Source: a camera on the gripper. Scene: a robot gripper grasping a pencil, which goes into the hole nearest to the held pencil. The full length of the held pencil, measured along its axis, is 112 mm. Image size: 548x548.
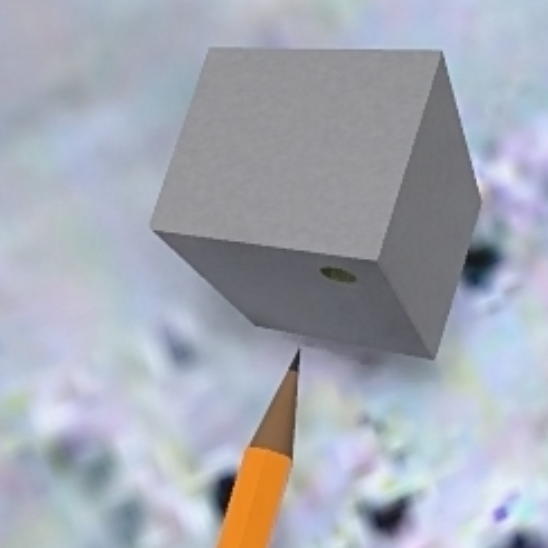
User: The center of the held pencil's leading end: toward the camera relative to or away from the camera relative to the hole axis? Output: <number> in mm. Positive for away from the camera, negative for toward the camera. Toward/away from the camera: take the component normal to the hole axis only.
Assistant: -4.8
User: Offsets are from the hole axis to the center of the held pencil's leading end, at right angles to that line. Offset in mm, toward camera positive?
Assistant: 4.8 mm
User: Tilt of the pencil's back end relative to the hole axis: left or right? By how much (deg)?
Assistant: right, 2°
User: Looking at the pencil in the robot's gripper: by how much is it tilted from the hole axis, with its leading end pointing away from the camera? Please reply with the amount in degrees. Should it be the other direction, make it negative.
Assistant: 5
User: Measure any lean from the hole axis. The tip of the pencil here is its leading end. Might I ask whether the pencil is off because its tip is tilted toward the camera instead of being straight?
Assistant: No
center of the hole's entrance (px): [338, 275]
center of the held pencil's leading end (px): [299, 347]
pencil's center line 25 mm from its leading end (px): [254, 507]
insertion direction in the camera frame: [0.31, -0.95, 0.10]
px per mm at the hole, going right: 6.4
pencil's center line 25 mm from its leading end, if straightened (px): [249, 507]
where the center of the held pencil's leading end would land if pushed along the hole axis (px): [327, 261]
